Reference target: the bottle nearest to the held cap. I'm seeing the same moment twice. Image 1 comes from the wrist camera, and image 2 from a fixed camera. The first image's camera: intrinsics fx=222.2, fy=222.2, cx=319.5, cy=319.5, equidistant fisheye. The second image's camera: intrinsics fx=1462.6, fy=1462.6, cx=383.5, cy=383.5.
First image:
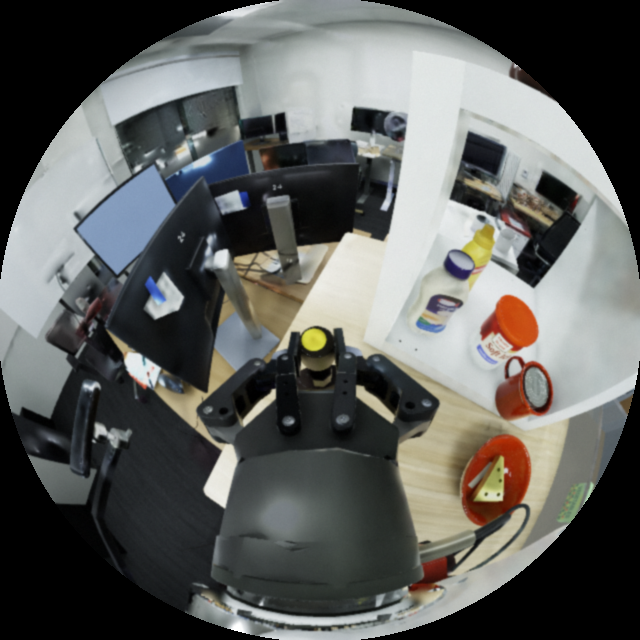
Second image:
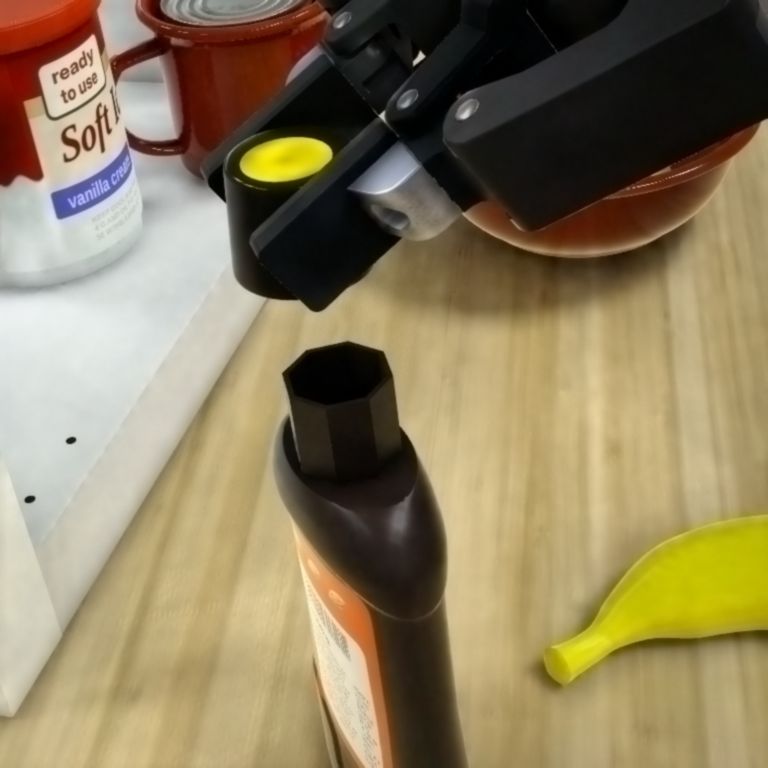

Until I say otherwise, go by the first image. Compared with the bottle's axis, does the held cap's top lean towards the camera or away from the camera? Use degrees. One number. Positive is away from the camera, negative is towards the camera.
-0.5
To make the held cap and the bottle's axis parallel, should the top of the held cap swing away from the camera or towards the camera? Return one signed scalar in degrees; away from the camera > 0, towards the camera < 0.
0.5
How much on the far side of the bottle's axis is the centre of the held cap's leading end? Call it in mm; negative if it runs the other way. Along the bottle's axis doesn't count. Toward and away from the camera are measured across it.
3.2
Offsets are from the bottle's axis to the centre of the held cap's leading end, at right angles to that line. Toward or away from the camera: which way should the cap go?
Toward the camera
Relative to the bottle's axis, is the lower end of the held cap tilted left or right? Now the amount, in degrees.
0.5° left
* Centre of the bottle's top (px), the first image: (319, 369)
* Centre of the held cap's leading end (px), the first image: (317, 353)
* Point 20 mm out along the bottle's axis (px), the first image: (318, 362)
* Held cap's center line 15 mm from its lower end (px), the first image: (317, 346)
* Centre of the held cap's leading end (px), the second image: (305, 261)
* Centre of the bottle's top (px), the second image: (337, 374)
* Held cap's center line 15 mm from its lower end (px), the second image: (296, 201)
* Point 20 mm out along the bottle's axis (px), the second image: (326, 303)
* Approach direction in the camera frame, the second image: [0.10, 0.80, 0.60]
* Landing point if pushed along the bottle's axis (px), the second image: (324, 378)
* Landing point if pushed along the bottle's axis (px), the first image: (319, 366)
